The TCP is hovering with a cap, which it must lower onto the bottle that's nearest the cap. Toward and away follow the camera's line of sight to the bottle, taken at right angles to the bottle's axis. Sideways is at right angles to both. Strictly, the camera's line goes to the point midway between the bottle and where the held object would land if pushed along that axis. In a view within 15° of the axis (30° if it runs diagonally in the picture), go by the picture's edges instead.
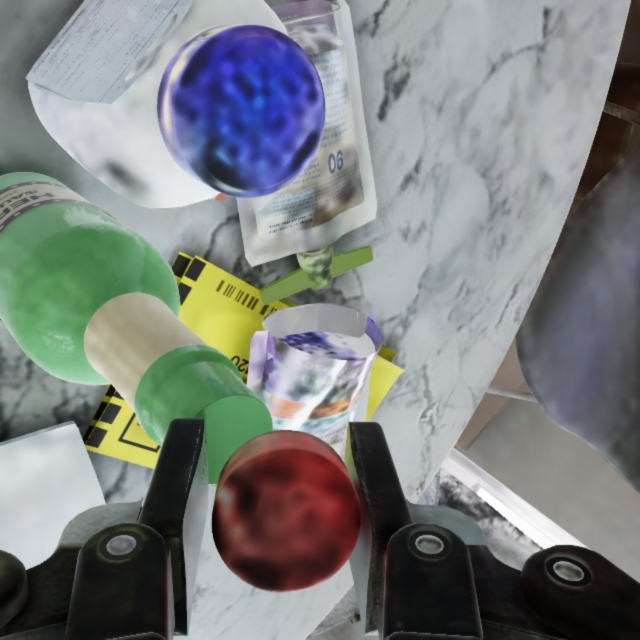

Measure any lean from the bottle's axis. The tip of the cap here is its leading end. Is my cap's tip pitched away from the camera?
Yes.

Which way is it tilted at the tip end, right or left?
right

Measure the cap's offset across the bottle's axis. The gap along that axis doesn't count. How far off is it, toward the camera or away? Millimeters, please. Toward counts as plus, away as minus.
+3 mm
